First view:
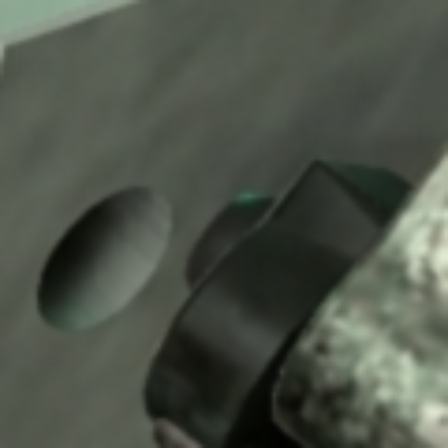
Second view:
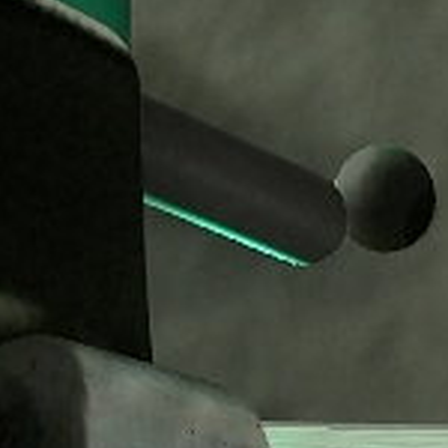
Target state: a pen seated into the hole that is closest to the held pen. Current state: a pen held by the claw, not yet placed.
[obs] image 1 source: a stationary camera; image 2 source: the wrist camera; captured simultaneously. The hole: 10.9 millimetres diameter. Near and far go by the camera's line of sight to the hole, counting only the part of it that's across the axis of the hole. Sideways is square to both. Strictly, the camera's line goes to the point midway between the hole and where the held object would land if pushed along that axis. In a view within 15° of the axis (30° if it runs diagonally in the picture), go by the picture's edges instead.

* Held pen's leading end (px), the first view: (220, 240)
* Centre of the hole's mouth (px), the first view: (104, 259)
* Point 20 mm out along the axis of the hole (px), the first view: (311, 440)
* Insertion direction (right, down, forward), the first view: [-0.64, -0.53, 0.56]
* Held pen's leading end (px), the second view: (321, 224)
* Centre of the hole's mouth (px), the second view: (382, 197)
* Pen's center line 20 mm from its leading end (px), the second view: (180, 162)
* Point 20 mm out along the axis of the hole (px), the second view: (286, 147)
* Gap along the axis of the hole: 5.1 mm
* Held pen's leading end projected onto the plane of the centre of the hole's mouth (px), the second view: (344, 235)
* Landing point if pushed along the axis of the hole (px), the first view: (168, 196)
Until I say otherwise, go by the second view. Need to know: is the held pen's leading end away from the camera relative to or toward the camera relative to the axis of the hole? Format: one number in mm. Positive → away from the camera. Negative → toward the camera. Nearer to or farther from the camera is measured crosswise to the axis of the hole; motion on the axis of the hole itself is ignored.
2.3
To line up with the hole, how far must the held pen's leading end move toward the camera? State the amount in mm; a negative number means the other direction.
2.3
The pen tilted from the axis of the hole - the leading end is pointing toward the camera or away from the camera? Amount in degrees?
Toward, 13 degrees
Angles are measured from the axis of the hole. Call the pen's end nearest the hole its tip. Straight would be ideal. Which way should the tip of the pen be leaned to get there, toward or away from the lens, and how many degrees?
Away from the lens, 13°
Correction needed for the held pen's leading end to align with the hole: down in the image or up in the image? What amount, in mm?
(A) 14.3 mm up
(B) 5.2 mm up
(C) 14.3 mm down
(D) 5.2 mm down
B
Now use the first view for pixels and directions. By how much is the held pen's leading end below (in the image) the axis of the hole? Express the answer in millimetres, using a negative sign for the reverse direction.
-5.6
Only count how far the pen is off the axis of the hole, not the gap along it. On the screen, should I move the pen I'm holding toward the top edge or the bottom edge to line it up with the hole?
bottom
